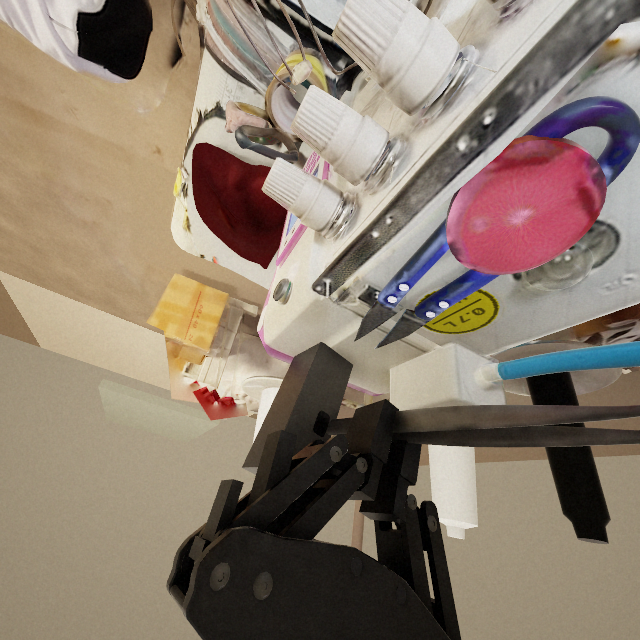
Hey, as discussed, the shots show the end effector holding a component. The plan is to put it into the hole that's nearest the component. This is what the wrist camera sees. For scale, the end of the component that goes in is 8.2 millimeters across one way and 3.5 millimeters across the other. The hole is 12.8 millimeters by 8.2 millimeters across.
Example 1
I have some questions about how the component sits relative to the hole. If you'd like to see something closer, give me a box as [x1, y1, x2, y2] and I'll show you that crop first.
[280, 390, 380, 490]
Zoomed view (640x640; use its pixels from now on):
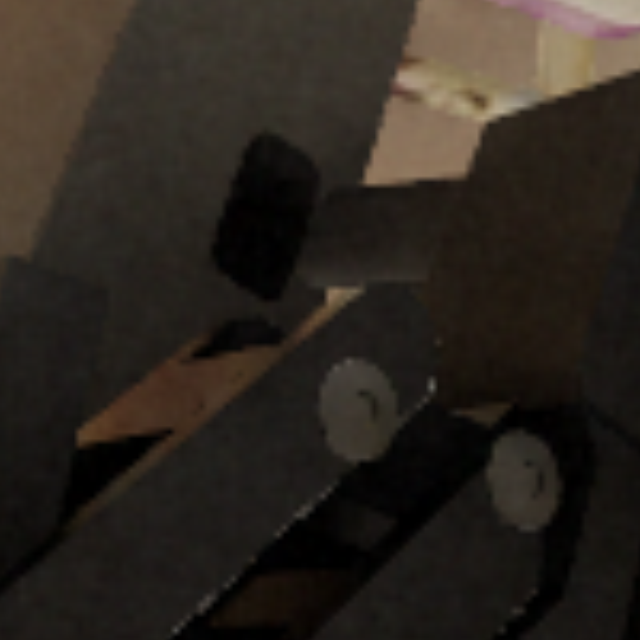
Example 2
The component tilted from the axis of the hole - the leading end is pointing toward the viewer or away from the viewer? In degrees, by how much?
9.2 deg away
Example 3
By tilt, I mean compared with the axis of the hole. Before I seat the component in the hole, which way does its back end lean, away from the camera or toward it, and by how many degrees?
Toward the camera, by 9.2 degrees.
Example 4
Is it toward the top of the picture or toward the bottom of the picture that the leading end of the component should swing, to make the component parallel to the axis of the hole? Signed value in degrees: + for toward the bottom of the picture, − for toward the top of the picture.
+4.3
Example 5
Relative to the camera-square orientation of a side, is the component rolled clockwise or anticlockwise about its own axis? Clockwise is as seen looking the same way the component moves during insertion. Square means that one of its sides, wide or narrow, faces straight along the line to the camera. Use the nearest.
Clockwise
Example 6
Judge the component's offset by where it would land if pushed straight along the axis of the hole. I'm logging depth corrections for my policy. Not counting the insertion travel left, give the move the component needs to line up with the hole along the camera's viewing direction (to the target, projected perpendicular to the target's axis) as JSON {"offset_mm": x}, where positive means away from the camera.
{"offset_mm": -1.6}
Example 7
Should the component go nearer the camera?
Yes
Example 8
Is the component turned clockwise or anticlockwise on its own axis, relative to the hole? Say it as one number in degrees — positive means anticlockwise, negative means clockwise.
-1.6
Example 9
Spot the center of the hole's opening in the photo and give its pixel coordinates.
(267, 214)
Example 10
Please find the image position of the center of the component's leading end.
(322, 237)
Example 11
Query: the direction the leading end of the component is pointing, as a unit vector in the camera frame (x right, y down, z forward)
[-0.45, 0.31, 0.84]
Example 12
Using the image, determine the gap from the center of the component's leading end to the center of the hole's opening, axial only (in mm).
4.7
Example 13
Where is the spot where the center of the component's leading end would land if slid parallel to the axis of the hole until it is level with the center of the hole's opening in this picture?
(289, 243)
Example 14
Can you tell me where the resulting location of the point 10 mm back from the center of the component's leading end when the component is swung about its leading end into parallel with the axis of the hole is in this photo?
(398, 223)
